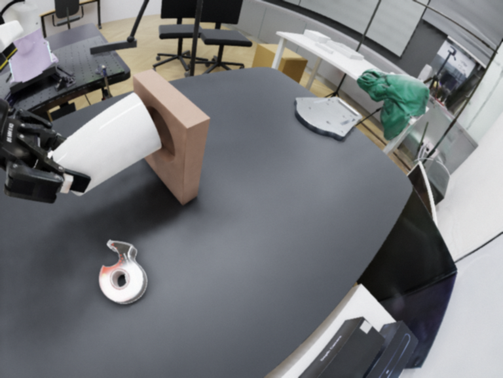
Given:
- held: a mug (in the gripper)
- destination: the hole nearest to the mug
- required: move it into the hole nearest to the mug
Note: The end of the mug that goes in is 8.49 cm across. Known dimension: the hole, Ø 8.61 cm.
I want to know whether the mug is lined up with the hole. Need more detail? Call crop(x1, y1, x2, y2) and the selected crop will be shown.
crop(10, 20, 180, 190)
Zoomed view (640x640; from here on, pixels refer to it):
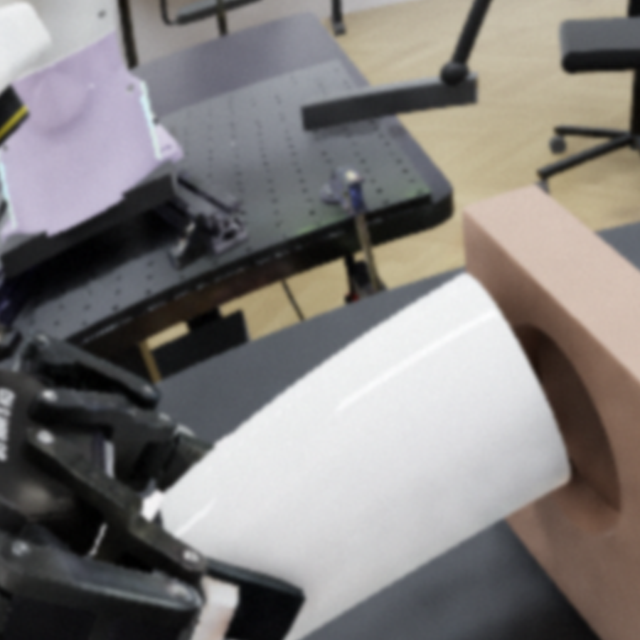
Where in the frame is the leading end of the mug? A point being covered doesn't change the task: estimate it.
(514, 378)
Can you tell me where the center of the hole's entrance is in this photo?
(556, 433)
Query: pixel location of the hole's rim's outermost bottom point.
(602, 537)
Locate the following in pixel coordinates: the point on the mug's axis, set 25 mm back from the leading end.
(453, 414)
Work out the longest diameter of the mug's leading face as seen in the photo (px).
232
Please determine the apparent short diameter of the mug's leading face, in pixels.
39
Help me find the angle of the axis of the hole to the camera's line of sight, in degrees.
70
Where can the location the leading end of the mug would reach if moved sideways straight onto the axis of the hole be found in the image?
(537, 442)
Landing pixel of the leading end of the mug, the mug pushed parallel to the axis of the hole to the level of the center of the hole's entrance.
(534, 369)
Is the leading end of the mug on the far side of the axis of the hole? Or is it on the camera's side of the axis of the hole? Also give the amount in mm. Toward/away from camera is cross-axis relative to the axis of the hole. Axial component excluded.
Hard to tell from this view: probably between 6.0 mm to the camera's side and 6.0 mm to the far side. I'd look again from closer, or from another side.
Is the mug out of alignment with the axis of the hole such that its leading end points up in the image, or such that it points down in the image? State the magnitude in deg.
5° up
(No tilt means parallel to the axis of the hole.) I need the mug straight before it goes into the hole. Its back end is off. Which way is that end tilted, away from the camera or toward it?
Away from the camera.
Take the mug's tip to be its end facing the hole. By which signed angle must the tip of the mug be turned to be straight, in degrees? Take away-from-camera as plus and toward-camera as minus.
+10°
